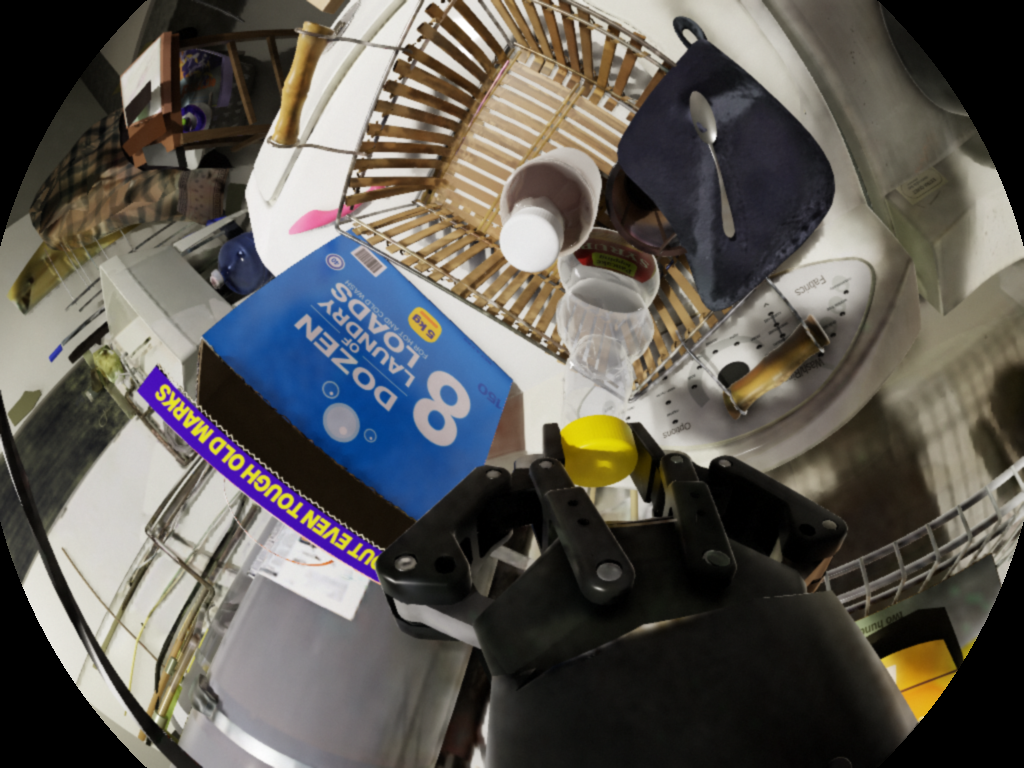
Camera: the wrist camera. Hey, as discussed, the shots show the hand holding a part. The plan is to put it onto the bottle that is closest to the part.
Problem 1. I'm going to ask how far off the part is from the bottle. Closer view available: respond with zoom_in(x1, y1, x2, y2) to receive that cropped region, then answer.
zoom_in(520, 360, 670, 510)
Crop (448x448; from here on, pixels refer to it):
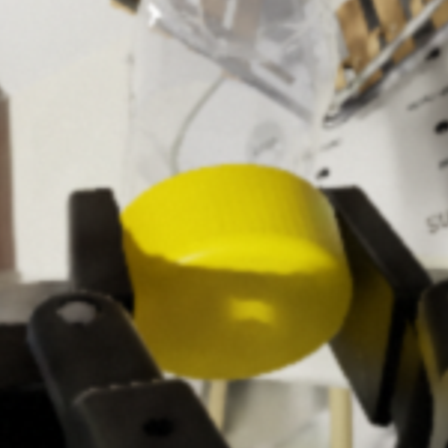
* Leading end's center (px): (222, 240)
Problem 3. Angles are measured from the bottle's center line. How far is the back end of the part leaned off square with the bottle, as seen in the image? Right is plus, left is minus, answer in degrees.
13°
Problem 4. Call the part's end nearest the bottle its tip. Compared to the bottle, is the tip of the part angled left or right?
Left.
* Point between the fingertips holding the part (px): (212, 238)
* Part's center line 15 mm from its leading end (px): (236, 320)
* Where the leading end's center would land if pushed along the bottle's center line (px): (226, 197)
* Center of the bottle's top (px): (208, 198)
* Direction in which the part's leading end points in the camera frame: [0.01, -0.66, 0.75]
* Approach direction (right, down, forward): [0.23, -0.63, 0.74]
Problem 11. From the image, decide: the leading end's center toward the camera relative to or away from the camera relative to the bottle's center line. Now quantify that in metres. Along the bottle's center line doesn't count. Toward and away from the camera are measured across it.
Toward, 0.0006 m
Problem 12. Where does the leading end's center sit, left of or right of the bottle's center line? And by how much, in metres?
Right, 0.0029 m
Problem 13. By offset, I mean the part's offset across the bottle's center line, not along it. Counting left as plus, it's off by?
-2.9 mm
